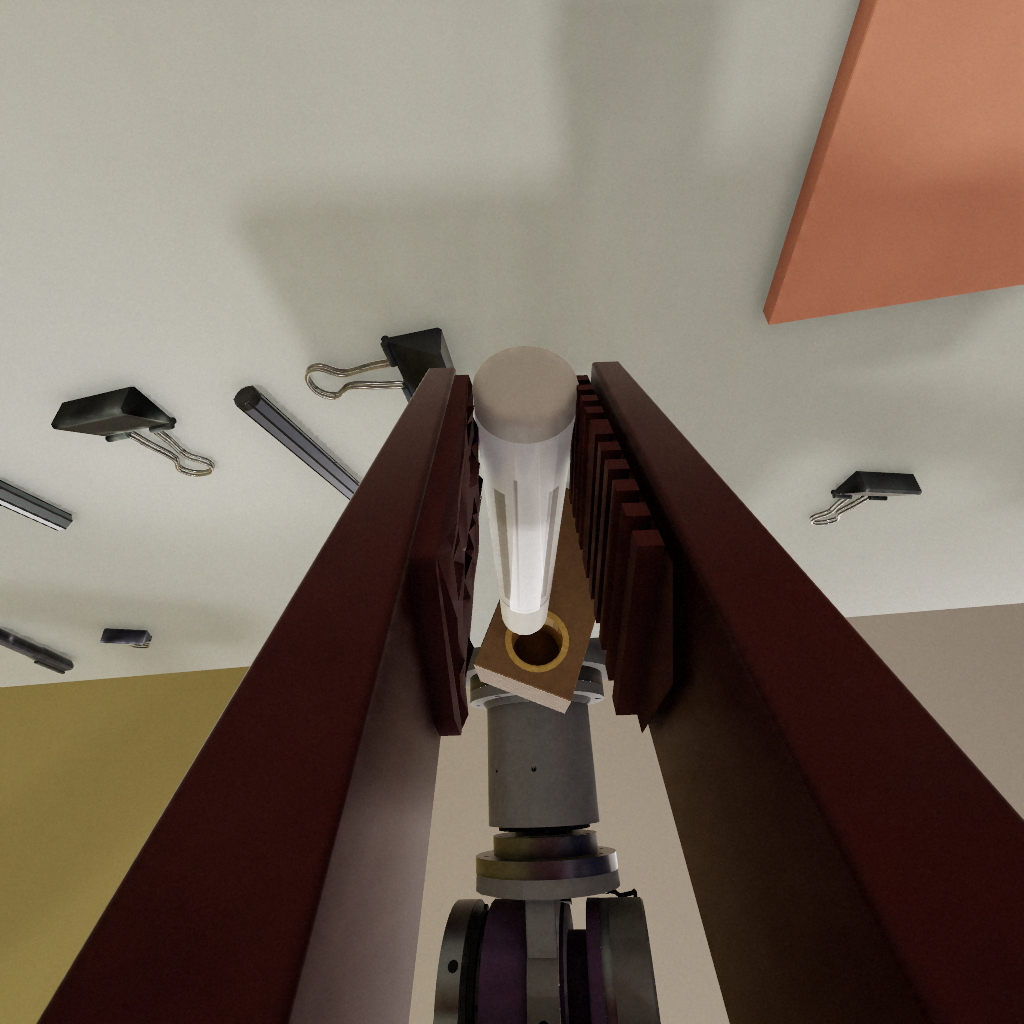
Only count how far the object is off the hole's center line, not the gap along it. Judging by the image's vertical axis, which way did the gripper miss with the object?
Up
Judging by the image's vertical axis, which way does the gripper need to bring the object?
Down
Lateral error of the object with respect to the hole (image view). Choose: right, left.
Left
